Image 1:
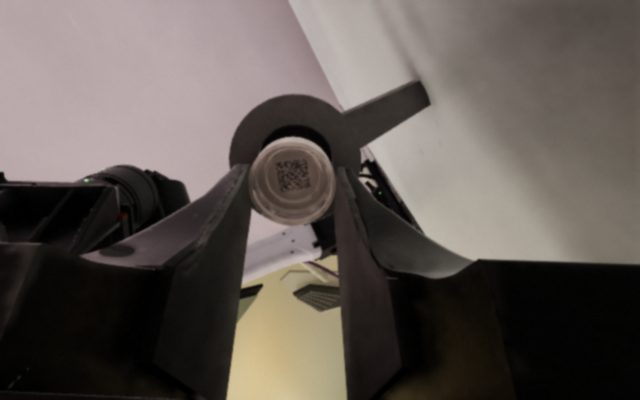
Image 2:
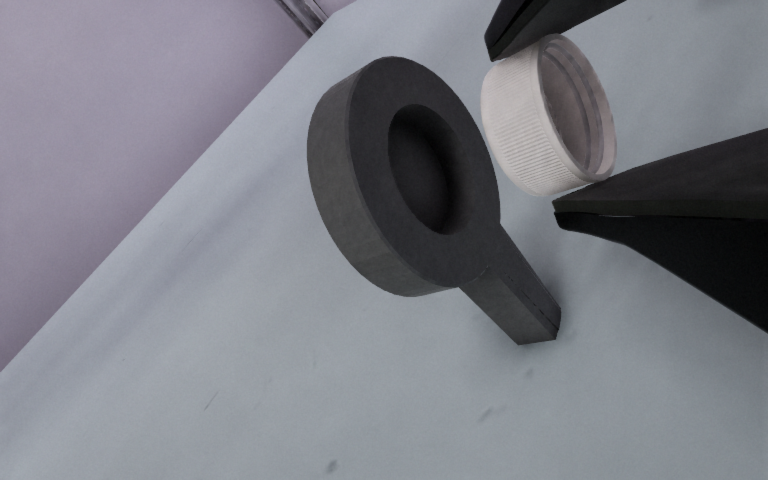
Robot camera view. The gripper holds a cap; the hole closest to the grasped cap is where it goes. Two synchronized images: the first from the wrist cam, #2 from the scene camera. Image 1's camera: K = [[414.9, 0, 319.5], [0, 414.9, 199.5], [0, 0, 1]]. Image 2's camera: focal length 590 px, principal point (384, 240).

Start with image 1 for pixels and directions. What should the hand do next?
Swing the cap's tail end 3 degrees toward the top of the picture, pivoting on its leading end. Then slide it straight in.
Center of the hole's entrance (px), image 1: (295, 162)
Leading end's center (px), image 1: (293, 174)
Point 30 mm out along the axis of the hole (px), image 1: (293, 178)
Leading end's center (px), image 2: (519, 131)
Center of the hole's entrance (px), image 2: (434, 168)
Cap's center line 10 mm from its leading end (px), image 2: (562, 114)
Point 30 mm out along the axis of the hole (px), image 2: (549, 121)
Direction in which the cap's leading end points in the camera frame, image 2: [-0.69, 0.23, 0.68]
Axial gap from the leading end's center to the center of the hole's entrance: 23.2 mm
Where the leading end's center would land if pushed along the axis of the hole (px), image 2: (433, 167)
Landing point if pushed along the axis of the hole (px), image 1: (294, 162)
